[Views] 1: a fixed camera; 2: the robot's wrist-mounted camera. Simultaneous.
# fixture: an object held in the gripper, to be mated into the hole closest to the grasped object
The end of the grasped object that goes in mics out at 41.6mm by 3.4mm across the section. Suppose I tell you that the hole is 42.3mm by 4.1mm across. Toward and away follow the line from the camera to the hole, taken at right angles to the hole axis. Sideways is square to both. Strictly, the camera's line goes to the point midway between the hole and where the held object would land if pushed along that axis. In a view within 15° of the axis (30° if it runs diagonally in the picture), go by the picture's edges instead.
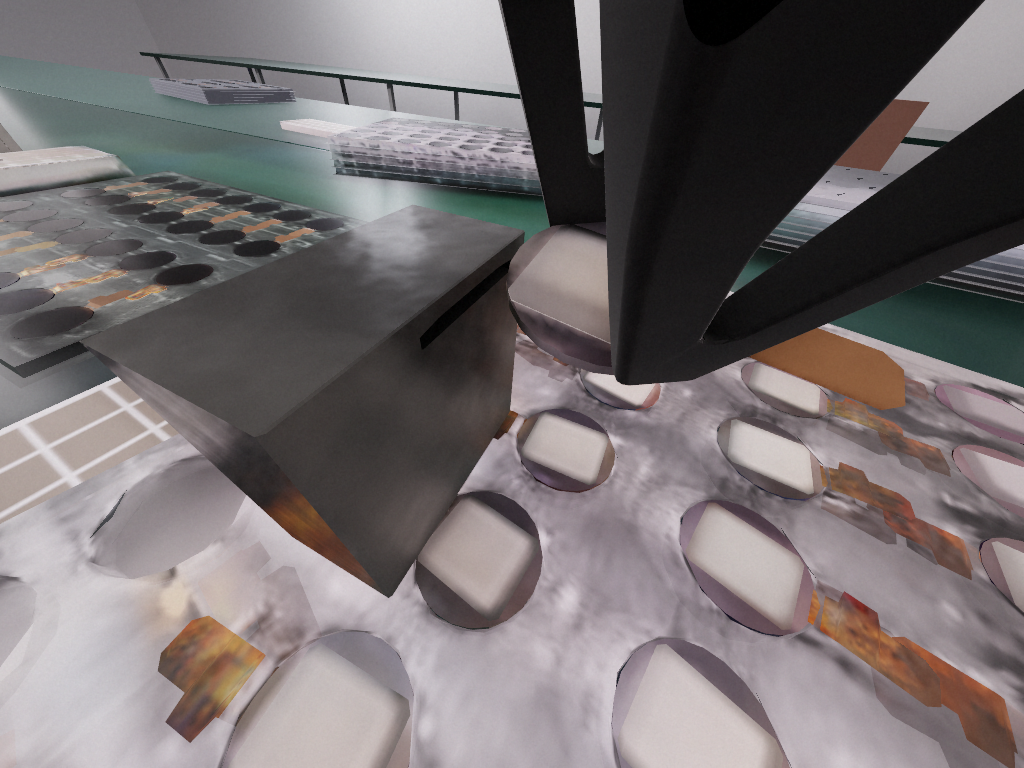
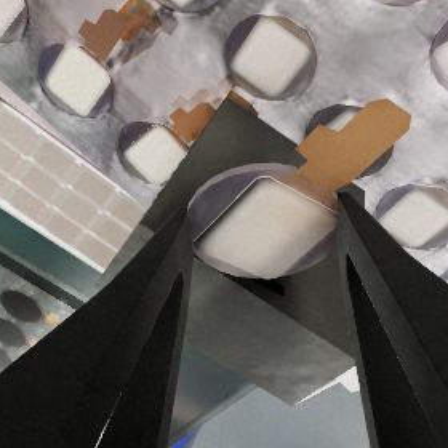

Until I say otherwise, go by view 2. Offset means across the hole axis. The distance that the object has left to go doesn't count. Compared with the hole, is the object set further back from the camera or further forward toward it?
Further forward
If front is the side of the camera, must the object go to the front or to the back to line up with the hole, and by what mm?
To the back, 11.8 mm.
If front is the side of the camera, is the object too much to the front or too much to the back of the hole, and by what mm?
Too much to the front, 11.8 mm.
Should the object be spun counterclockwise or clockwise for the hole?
Clockwise
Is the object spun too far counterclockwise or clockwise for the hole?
Counterclockwise
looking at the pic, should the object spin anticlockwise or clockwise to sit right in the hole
clockwise
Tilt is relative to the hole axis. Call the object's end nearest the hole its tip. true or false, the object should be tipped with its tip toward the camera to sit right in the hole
false
